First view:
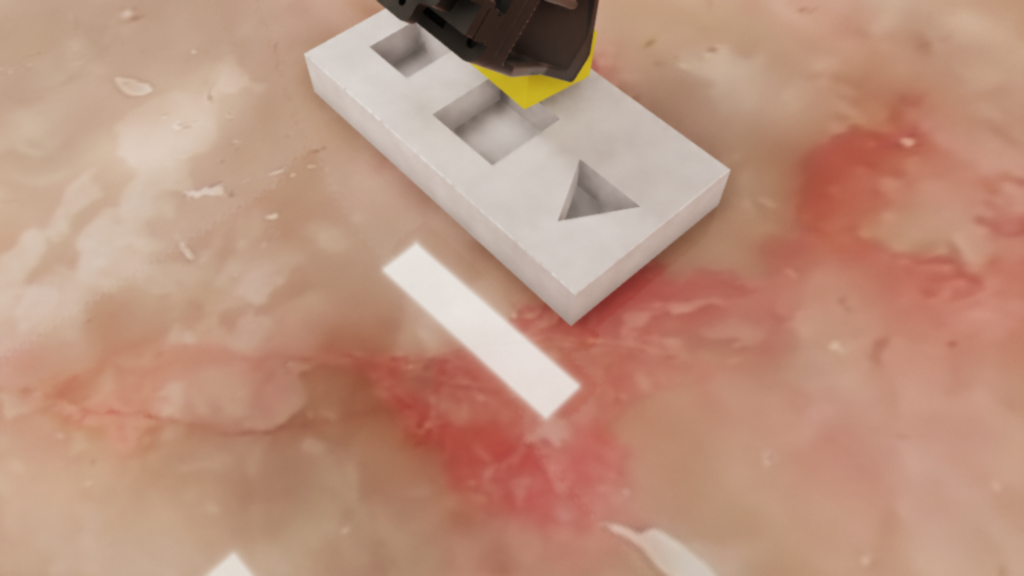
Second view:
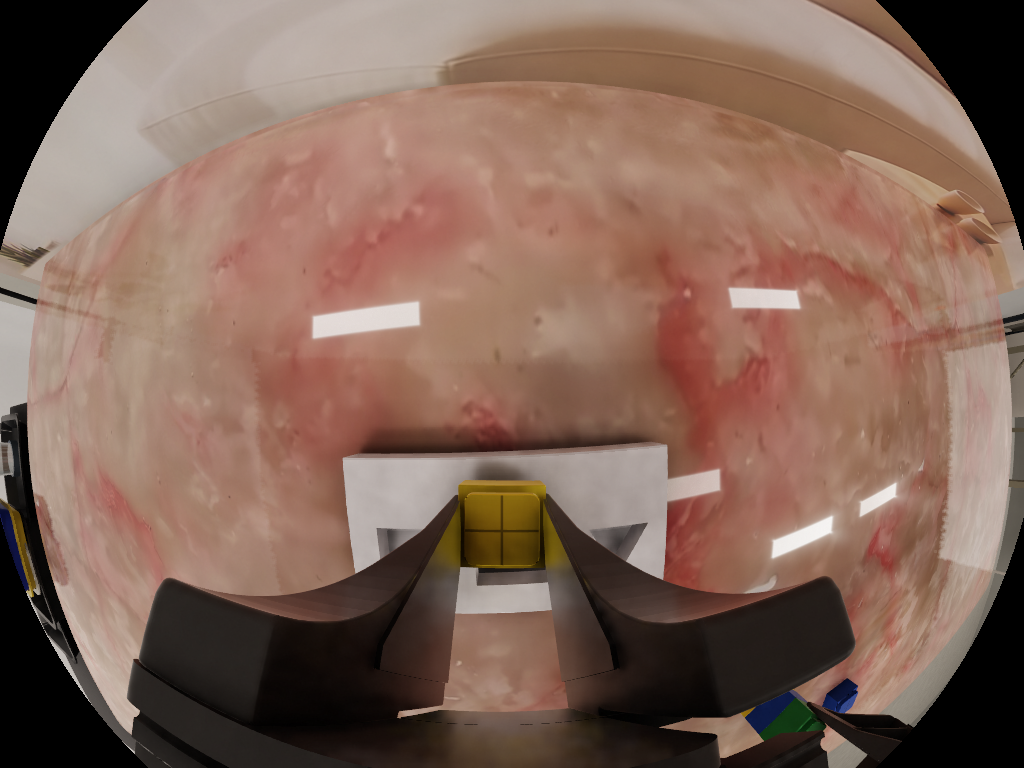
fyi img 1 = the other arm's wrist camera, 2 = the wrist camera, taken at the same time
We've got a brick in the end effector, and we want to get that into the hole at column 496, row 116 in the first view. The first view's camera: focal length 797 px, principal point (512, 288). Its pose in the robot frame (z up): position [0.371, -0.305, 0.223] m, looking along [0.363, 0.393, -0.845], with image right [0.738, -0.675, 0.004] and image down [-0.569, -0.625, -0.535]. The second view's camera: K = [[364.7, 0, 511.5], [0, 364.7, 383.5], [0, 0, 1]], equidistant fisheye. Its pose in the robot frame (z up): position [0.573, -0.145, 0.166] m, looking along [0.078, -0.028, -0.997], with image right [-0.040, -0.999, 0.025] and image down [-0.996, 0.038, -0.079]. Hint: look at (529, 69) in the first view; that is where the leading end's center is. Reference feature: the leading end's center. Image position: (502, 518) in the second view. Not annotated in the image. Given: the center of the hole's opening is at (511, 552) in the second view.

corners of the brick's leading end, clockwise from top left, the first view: (468, 62), (533, 32), (589, 76), (524, 110)
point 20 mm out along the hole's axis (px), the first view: (495, 75)
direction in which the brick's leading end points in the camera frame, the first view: [-0.07, 0.59, 0.80]
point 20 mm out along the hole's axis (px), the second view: (512, 570)
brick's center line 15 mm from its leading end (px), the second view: (502, 525)
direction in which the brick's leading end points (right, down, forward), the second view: [-0.02, 0.17, 0.99]
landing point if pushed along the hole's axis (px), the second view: (502, 512)
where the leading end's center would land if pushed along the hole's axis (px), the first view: (528, 87)
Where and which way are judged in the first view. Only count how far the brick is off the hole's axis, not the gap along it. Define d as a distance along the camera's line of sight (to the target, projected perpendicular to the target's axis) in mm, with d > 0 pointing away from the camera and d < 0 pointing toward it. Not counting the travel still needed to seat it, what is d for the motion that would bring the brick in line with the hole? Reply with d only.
-15
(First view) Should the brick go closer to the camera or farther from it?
Closer
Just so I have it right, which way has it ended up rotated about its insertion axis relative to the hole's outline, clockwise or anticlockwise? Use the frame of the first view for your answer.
Clockwise
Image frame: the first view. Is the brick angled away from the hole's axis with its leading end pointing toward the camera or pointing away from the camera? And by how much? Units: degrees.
toward, 4 deg
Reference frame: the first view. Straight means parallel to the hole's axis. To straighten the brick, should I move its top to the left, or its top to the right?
Top to the left
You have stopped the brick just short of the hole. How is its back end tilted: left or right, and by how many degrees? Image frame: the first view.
Right, 4°
